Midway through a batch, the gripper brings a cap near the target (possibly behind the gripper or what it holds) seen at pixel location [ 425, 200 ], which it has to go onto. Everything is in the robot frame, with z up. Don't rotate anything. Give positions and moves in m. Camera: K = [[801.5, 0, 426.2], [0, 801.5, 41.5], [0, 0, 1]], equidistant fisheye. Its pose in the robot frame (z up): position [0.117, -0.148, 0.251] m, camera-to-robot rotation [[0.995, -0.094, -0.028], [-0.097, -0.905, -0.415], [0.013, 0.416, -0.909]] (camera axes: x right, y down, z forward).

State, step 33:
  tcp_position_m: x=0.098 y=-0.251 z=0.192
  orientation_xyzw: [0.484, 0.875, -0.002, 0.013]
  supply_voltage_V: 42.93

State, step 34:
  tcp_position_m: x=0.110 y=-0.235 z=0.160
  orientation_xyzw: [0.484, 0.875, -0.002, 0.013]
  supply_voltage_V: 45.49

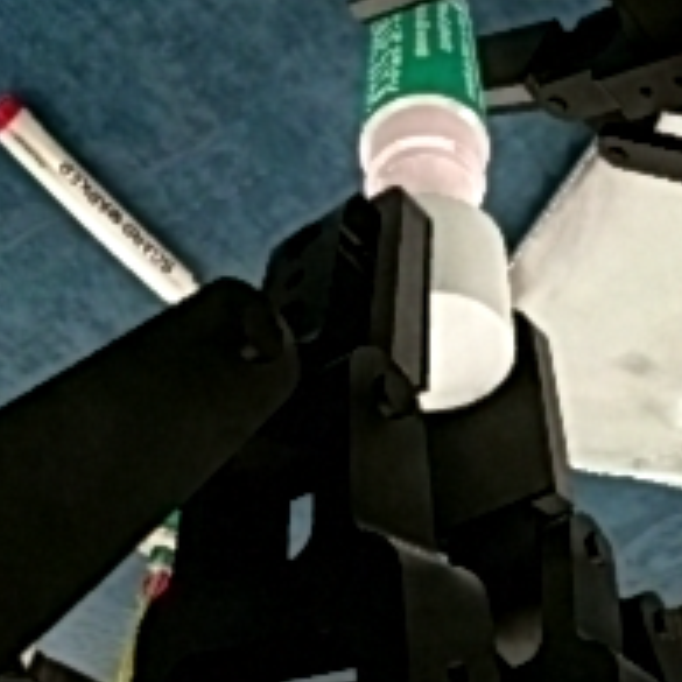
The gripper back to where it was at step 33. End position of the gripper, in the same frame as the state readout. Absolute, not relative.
x=0.098 y=-0.251 z=0.192
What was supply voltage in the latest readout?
45.49 V
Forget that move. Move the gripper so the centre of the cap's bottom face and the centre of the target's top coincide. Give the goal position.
x=0.110 y=-0.233 z=0.147
